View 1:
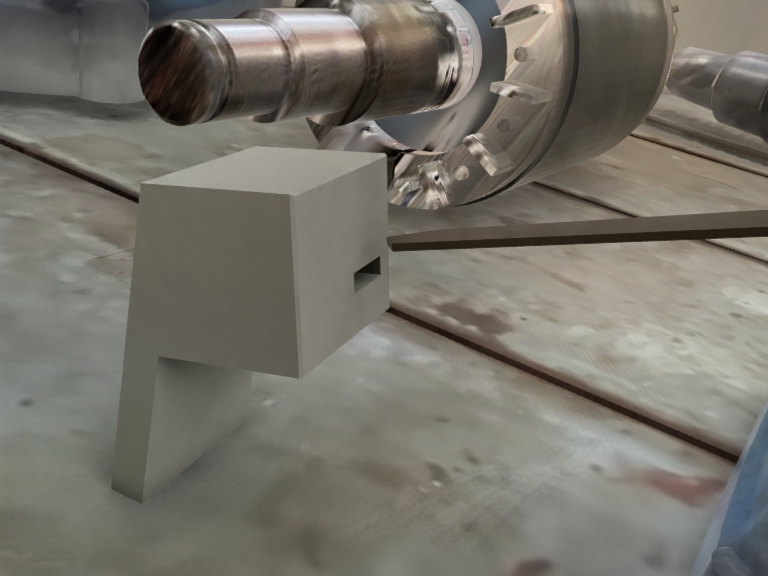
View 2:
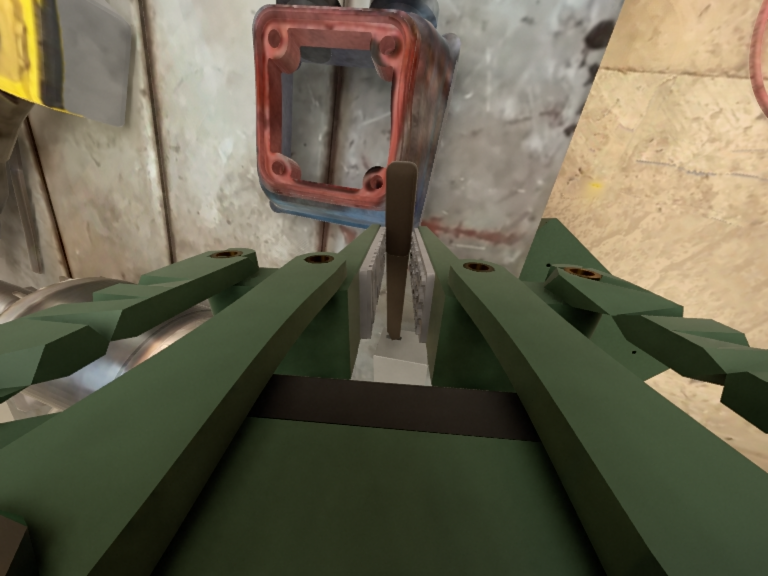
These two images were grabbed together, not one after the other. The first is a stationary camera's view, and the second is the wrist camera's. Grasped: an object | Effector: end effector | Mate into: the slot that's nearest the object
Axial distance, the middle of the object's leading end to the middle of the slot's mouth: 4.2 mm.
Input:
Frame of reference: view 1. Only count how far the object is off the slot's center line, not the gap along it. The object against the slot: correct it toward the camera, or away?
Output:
away
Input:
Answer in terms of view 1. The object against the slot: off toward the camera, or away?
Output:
toward the camera
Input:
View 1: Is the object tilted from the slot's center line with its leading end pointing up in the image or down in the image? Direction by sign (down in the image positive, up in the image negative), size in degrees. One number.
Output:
7
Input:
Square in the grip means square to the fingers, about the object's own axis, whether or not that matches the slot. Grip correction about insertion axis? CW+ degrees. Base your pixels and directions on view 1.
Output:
-9°
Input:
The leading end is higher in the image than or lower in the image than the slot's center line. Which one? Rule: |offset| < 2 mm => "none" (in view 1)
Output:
Higher
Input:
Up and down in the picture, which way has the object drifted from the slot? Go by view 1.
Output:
Up
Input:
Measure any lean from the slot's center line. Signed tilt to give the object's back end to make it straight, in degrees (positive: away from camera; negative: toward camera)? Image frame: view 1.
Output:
+5°
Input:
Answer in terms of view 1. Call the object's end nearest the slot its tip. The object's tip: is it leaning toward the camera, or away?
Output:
away
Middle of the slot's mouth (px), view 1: [367, 274]
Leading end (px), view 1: [384, 241]
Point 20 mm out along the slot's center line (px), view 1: [464, 284]
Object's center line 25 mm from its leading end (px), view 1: [508, 235]
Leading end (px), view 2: [393, 339]
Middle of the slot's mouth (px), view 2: [393, 337]
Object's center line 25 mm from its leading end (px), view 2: [394, 317]
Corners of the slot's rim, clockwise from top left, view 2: [386, 334], [401, 337], [401, 340], [385, 338]
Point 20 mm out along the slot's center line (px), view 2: [394, 317]
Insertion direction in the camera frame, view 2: [0.00, 0.86, 0.51]
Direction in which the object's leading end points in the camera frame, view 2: [-0.01, 0.78, 0.63]
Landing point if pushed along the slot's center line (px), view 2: [392, 343]
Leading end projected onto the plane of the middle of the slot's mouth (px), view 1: [364, 240]
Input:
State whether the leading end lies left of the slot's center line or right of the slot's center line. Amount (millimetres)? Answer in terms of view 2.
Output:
0 mm
